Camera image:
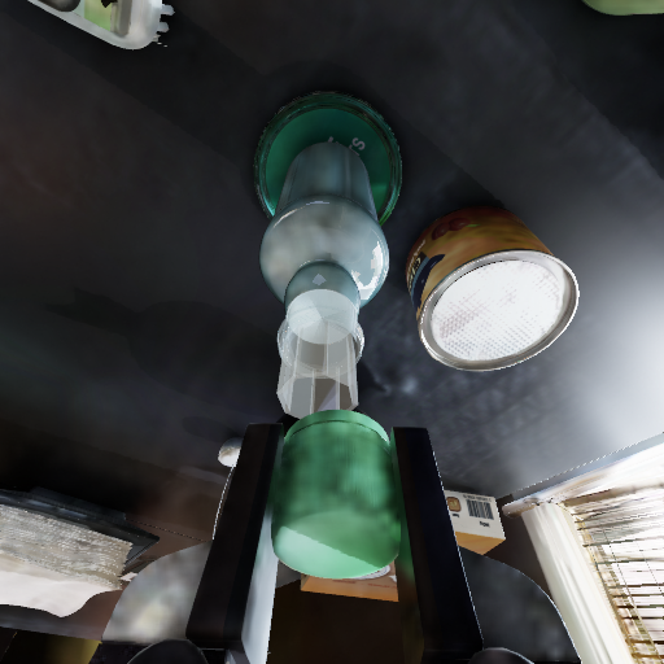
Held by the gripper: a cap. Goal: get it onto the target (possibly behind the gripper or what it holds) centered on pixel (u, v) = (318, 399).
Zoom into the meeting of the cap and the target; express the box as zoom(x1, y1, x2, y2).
zoom(130, 320, 450, 640)
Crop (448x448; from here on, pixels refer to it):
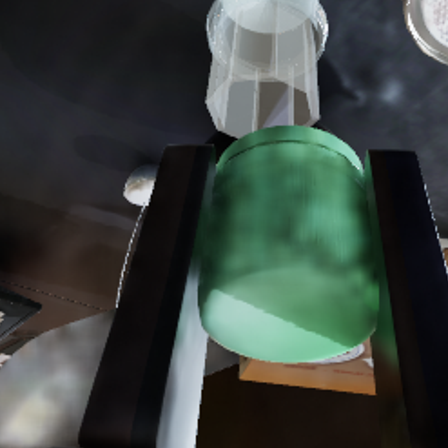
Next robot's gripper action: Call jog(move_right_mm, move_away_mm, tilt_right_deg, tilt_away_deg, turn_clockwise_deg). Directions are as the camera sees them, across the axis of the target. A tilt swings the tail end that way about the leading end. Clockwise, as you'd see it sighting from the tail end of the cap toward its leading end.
jog(-4.7, -4.3, 1, 9, 0)
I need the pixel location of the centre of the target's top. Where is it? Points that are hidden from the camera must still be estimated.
(263, 110)
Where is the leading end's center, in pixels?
(289, 179)
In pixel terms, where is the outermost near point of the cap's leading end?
(291, 124)
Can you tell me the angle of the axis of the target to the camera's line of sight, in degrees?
51°
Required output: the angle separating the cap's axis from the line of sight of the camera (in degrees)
49°
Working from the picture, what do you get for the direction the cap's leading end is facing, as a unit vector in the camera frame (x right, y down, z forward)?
[0.01, -0.52, 0.86]
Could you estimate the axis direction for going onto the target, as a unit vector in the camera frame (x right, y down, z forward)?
[0.01, -0.65, 0.76]
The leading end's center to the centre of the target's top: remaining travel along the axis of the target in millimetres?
11 mm
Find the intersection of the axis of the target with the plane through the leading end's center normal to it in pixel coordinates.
(260, 164)
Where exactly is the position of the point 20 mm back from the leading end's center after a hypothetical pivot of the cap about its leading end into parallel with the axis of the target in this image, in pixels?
(289, 310)
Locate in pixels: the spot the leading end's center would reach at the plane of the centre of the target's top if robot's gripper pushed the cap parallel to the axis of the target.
(289, 126)
